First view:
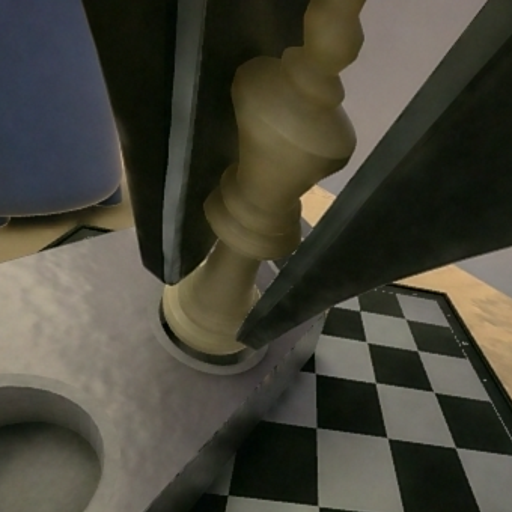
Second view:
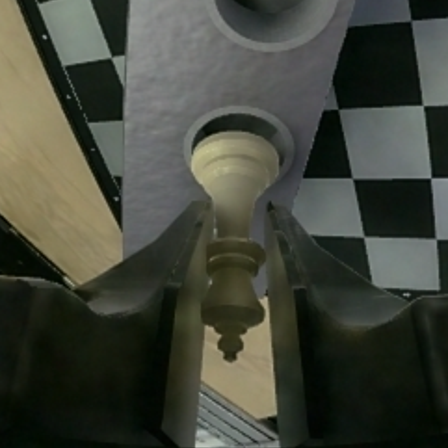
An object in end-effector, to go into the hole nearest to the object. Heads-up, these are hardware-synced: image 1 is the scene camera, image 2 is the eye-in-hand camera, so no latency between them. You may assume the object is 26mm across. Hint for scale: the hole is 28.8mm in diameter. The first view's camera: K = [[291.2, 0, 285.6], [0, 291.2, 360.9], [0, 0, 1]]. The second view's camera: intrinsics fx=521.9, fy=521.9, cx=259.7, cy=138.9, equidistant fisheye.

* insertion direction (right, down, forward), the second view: [-0.01, -0.61, 0.79]
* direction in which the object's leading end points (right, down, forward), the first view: [-0.42, 0.35, 0.84]
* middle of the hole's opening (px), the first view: [214, 319]
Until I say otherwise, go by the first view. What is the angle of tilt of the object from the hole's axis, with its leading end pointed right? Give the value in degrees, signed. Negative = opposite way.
2
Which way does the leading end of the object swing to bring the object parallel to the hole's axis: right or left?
left
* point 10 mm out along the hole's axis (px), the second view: [238, 174]
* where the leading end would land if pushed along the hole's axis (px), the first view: [211, 318]
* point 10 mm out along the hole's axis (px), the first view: [227, 296]
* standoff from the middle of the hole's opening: 0.34 cm
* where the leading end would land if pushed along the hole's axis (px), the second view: [235, 152]
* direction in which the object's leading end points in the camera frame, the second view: [-0.01, -0.75, 0.67]
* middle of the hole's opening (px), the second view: [238, 152]
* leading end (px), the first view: [215, 310]
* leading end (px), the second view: [235, 159]
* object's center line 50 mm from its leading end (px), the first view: [301, 108]
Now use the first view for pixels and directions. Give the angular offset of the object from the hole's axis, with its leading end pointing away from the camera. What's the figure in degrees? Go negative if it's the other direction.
10
